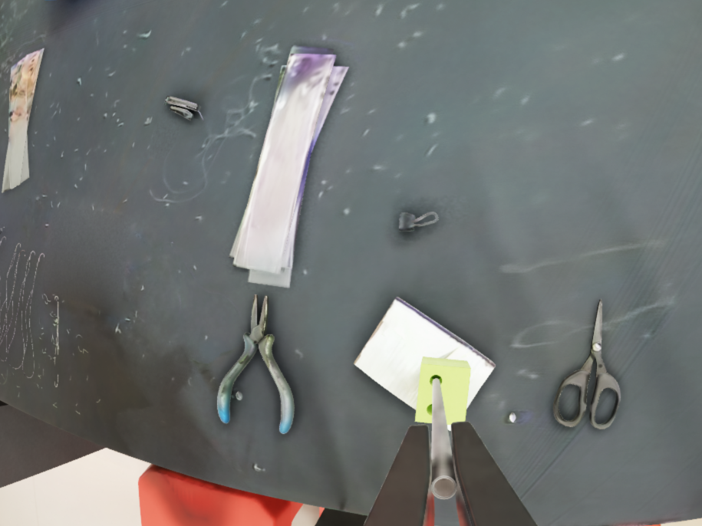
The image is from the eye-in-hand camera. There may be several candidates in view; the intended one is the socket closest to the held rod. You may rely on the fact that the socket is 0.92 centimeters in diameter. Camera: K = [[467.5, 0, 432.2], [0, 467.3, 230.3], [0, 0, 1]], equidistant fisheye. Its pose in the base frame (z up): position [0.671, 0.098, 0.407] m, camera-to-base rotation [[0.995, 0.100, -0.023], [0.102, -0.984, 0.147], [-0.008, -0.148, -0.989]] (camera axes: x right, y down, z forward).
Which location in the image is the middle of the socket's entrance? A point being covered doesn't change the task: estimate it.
[435, 380]
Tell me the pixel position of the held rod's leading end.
[436, 381]
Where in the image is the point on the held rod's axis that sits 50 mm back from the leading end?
[436, 389]
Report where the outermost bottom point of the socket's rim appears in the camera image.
[435, 387]
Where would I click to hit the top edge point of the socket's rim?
[435, 374]
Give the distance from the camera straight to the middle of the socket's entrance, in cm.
34.8 cm
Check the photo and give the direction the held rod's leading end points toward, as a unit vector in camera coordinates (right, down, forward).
[0.00, 0.23, 0.97]
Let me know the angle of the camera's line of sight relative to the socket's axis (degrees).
10°
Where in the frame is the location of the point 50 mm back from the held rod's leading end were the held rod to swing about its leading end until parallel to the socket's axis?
[436, 396]
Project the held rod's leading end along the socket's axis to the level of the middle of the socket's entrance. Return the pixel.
[436, 375]
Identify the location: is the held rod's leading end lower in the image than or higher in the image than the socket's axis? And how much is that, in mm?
Higher, 3.9 mm
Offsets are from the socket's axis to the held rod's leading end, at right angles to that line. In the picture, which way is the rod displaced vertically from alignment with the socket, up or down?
Up
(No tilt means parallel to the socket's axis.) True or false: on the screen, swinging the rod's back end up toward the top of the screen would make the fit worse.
True
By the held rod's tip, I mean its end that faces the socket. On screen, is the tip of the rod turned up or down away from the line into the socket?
down
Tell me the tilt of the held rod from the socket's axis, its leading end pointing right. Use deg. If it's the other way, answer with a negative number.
0
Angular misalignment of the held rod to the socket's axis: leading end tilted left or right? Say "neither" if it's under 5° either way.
neither
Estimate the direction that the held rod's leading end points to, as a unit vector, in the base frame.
[0.00, -0.08, -1.00]
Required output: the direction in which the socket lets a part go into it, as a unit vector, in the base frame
[0.00, 0.00, -1.00]
